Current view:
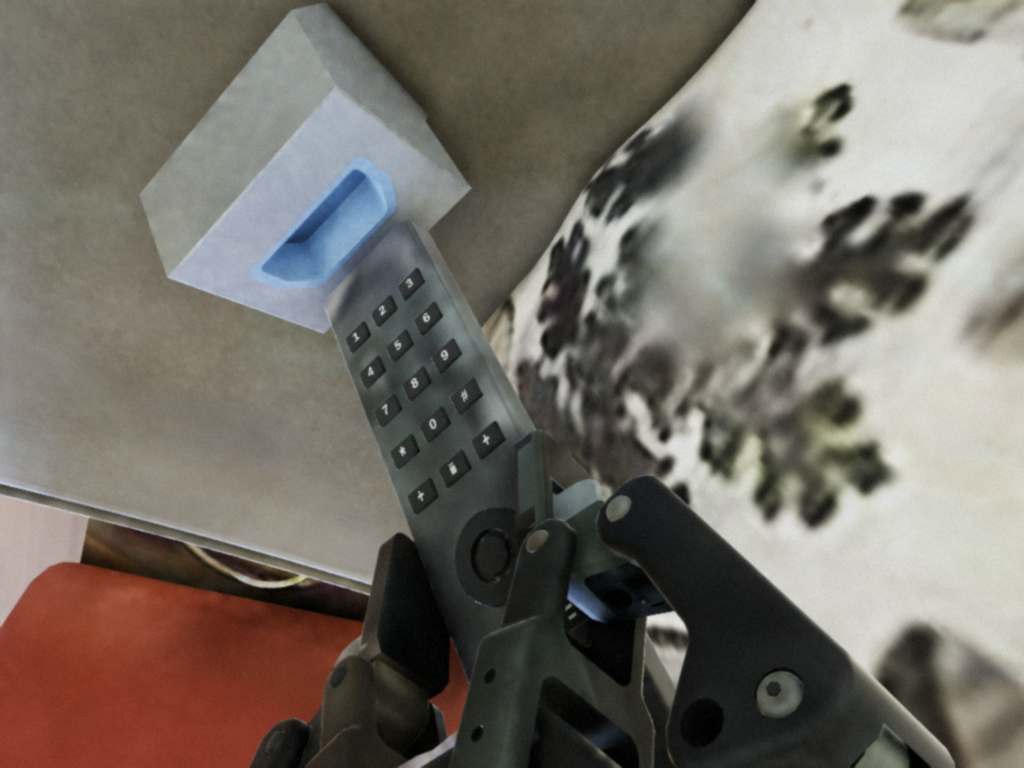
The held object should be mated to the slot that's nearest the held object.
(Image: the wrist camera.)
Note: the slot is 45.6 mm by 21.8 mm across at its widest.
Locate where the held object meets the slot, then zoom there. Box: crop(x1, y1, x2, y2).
crop(160, 100, 690, 630)
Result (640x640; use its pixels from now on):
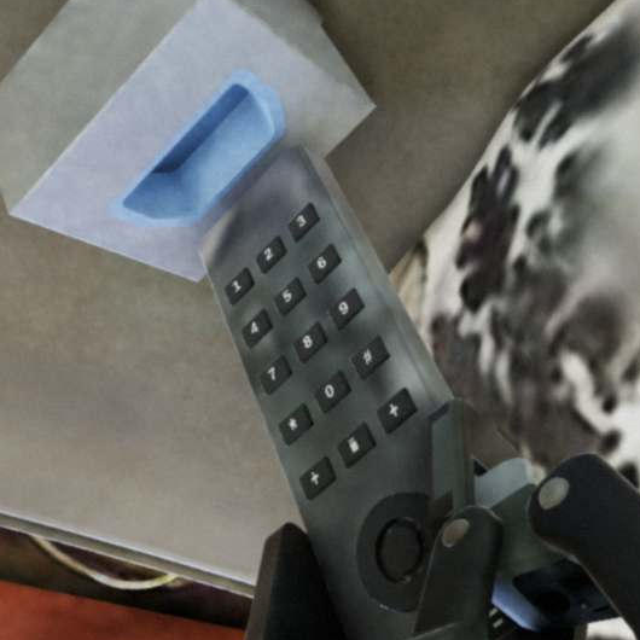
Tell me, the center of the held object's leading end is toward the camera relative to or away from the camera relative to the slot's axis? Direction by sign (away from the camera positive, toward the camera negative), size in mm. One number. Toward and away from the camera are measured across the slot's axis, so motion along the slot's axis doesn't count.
+20.7
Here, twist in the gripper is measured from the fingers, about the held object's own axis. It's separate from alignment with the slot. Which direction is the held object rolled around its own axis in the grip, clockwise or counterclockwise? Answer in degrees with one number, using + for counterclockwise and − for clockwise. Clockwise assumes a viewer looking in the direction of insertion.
+1
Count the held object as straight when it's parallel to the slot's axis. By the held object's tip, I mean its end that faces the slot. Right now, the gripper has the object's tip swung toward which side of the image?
Right
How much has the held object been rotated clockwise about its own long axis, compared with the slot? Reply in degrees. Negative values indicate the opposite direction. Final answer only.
-1
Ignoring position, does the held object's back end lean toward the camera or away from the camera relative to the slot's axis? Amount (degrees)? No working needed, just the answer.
Toward, 5 degrees
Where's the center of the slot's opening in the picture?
x=206, y=161
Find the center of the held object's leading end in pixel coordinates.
x=269, y=207
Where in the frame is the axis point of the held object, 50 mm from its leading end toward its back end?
x=331, y=337
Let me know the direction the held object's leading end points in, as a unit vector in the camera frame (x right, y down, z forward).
[-0.41, -0.73, 0.54]
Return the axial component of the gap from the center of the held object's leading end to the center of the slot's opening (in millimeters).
6.0 mm
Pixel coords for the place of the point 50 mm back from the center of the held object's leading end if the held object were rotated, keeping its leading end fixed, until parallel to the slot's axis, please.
x=342, y=342
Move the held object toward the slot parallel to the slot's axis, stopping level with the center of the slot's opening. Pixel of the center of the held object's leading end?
x=261, y=193
